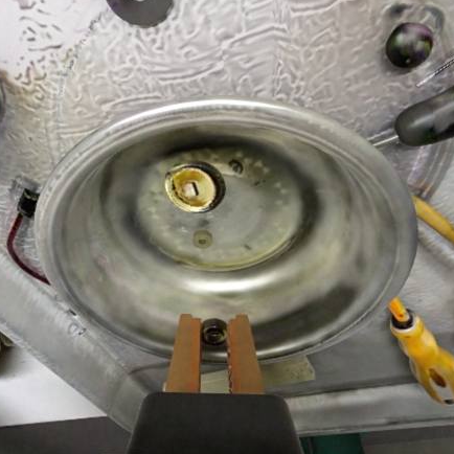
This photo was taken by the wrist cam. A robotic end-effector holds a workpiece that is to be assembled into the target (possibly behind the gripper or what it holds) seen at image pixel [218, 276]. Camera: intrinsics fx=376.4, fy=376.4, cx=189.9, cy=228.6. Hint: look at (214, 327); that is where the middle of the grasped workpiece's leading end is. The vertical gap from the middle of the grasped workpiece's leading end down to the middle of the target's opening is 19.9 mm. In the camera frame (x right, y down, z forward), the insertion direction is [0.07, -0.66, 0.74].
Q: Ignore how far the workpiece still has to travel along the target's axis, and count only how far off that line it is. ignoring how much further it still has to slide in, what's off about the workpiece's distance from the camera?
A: it's too far

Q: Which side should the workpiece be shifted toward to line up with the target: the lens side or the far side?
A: the lens side

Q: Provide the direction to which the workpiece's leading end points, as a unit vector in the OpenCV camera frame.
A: [0.05, -0.56, 0.83]

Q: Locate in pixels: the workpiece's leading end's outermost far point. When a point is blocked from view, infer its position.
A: (214, 337)

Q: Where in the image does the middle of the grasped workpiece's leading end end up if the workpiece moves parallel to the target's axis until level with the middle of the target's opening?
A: (215, 284)

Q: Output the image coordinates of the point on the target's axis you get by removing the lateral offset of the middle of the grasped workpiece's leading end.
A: (217, 319)

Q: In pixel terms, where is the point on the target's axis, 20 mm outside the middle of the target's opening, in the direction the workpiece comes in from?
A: (217, 319)

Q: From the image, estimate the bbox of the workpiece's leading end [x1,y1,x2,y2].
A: [199, 317, 228, 337]

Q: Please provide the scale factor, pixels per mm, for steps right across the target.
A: 2.6

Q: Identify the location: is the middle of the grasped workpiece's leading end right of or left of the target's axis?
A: Left

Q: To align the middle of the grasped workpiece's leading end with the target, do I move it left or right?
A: Right

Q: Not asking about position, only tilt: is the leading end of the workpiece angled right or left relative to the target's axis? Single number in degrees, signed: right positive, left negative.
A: -1

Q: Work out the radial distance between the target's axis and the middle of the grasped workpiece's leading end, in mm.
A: 5.4 mm
